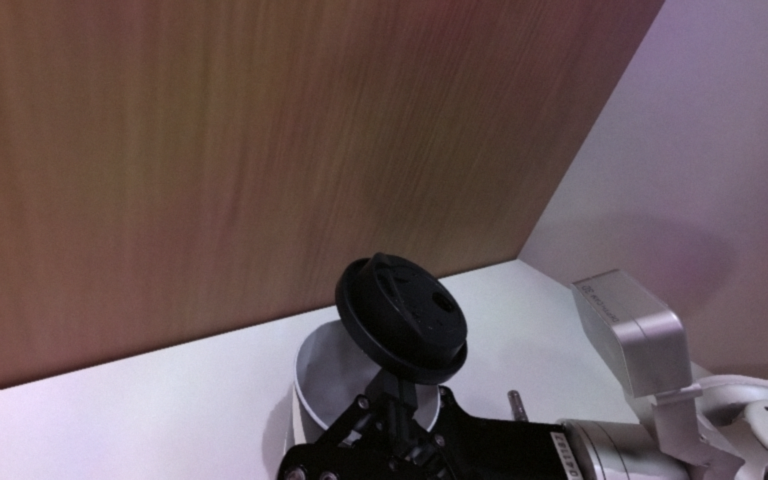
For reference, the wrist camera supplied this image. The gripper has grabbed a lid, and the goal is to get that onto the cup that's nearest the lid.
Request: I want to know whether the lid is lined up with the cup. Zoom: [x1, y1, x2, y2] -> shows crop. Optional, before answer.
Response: [240, 200, 520, 480]
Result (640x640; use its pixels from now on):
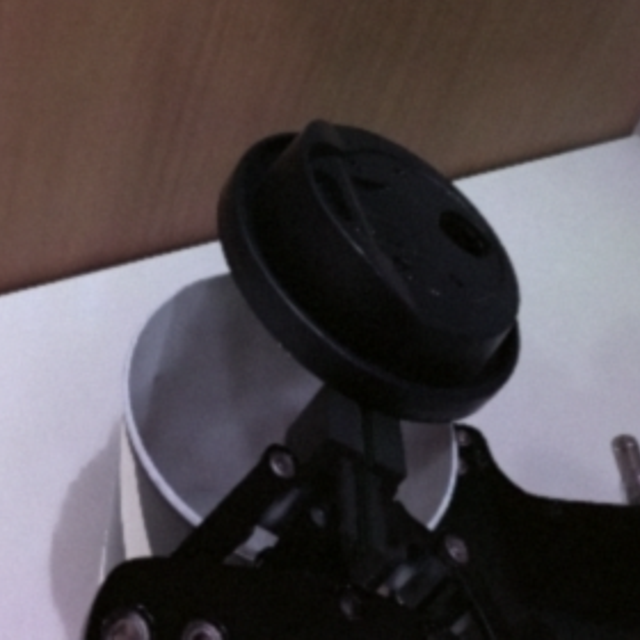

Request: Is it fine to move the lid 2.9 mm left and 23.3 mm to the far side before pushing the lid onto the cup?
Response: No. That move goes the wrong way. Tilt the lid's upper end 12.2° left, pivoting on its leading end. Shift the lid 2.9 mm left and 23.3 mm to the near side. Then push it straight on.
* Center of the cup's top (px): [297, 388]
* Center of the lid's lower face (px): [365, 266]
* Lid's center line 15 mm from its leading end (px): [395, 229]
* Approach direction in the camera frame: [-0.33, 0.87, 0.37]

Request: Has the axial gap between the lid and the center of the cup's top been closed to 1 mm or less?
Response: No
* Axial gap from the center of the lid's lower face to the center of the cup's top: 26.5 mm
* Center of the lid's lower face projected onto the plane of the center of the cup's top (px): [333, 337]
